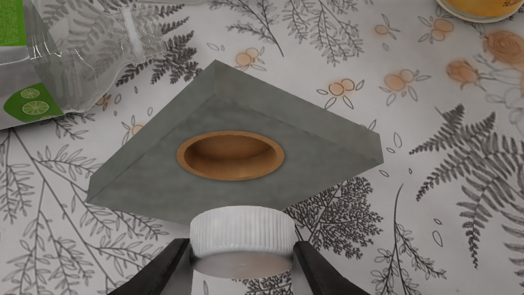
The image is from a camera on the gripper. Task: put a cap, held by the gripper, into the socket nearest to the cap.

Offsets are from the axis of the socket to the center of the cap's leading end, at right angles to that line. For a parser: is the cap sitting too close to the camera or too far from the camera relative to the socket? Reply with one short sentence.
It is too close to the camera.
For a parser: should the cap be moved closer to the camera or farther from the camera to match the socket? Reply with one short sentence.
It should be moved farther from the camera.
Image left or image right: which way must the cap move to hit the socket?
Image left
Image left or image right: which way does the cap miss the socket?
Image right
